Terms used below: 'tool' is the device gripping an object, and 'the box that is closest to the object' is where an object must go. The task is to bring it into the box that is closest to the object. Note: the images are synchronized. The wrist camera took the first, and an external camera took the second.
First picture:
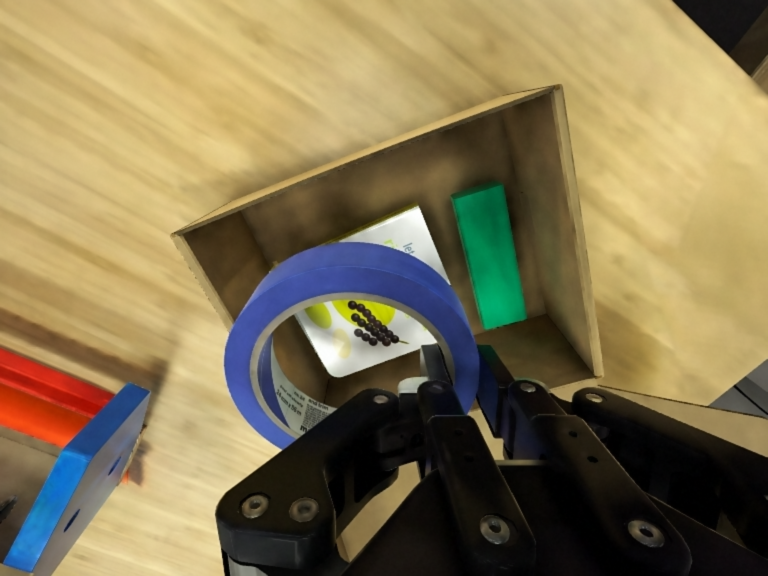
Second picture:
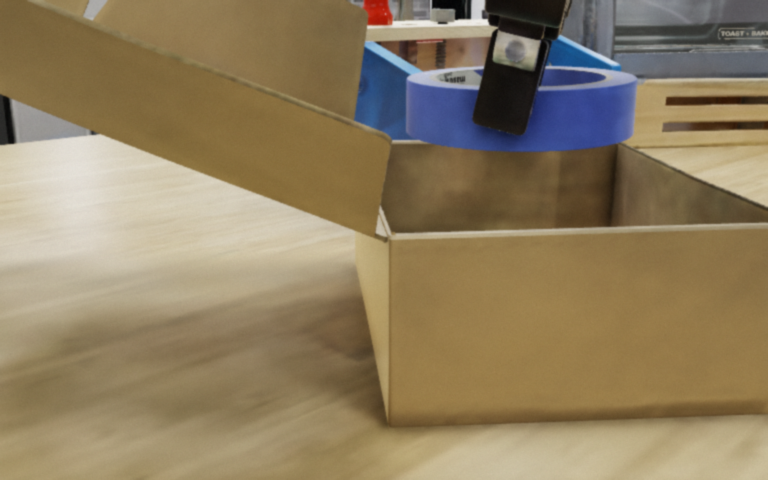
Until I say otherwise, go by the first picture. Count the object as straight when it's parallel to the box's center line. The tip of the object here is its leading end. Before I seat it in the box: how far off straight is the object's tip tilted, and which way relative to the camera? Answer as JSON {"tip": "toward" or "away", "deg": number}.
{"tip": "toward", "deg": 2}
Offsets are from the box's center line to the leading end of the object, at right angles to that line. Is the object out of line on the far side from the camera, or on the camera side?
On the far side from the camera, 7.5 mm.
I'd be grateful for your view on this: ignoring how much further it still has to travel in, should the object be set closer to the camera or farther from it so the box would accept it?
closer
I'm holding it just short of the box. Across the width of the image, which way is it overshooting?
To the left.
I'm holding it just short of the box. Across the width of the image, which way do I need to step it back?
To the right.
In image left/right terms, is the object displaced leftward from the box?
Yes
